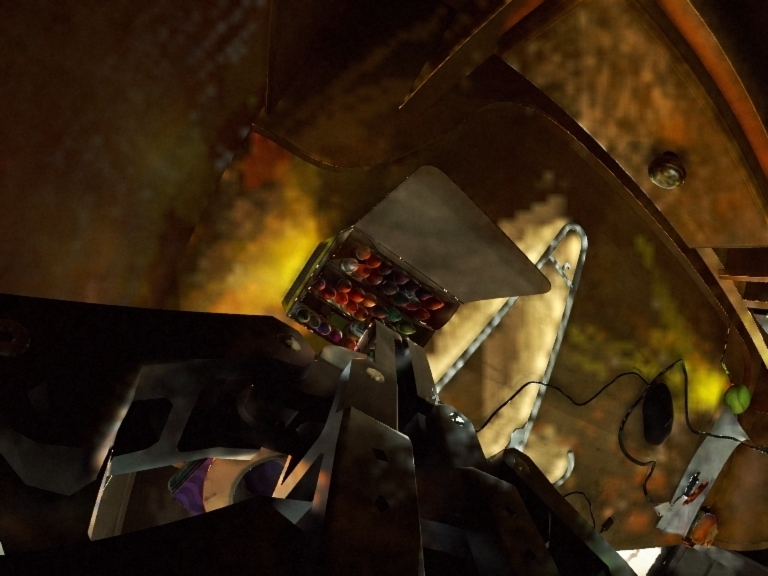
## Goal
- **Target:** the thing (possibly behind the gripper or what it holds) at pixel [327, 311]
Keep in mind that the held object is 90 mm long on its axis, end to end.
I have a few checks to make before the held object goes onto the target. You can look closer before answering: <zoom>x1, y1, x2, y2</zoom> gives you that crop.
<zoom>290, 270, 390, 370</zoom>
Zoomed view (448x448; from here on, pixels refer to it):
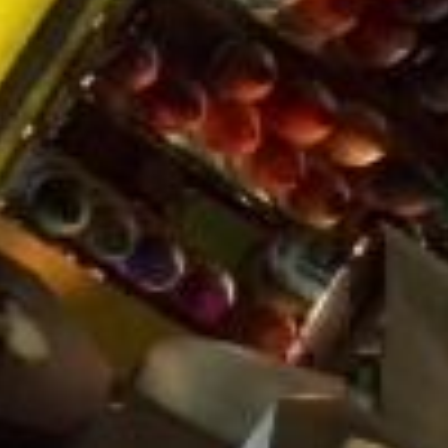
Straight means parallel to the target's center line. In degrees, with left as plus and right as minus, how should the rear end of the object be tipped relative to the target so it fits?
-6°
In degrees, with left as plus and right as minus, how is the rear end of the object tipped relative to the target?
+6°
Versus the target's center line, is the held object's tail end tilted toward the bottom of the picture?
no
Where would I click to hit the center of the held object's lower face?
[301, 256]
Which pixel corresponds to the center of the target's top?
[166, 184]
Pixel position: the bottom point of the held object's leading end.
[301, 287]
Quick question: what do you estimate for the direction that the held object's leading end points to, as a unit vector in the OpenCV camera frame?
[-0.20, 0.04, 0.98]
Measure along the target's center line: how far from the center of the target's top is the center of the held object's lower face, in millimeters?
Unclear when looking along the axis: probably 79 to 110 mm. A look from the side would help.
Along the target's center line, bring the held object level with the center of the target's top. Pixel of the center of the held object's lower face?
[172, 172]
